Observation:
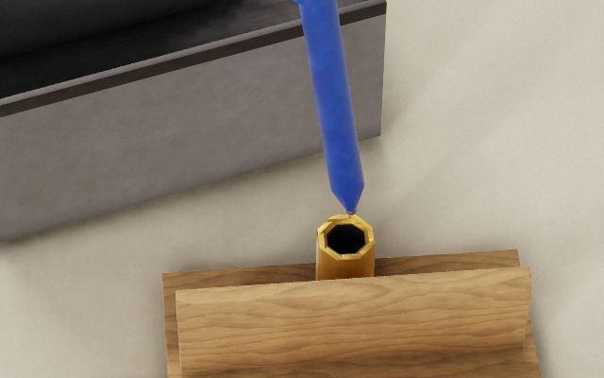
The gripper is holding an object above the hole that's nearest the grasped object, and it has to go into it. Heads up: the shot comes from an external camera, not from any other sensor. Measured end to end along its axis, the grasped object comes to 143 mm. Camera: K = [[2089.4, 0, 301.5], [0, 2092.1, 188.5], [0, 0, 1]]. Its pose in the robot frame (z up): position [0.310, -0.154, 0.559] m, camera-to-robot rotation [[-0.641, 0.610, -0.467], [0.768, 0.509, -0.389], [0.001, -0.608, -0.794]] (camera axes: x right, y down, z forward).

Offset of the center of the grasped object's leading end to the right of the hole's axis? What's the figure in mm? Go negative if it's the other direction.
2

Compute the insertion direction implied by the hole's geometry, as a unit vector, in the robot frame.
[0.00, 0.00, -1.00]

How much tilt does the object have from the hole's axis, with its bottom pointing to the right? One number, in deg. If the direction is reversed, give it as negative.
7

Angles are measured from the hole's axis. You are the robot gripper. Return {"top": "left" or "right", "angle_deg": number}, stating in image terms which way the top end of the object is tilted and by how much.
{"top": "left", "angle_deg": 7}

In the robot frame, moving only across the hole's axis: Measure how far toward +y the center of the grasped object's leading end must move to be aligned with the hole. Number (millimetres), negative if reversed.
3

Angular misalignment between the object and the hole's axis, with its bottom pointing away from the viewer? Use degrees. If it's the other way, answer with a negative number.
0

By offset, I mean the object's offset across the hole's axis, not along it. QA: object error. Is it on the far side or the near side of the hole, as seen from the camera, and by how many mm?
Far side, 7 mm

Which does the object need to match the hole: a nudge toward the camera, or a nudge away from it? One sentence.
It needs a nudge toward the camera.

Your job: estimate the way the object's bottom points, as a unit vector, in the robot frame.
[-0.07, 0.10, -0.99]

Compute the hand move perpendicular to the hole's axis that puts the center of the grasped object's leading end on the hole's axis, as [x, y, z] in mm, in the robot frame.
[6.2, 2.8, 0.0]

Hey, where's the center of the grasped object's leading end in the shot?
[352, 213]

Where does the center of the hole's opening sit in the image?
[346, 236]

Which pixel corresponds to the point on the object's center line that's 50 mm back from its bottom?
[334, 106]

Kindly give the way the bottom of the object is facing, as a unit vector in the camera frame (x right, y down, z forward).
[0.12, 0.61, 0.78]

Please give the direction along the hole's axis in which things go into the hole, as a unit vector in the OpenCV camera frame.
[0.00, 0.61, 0.79]

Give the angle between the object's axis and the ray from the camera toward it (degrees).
38 deg

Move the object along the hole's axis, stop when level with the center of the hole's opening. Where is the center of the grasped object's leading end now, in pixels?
[351, 218]
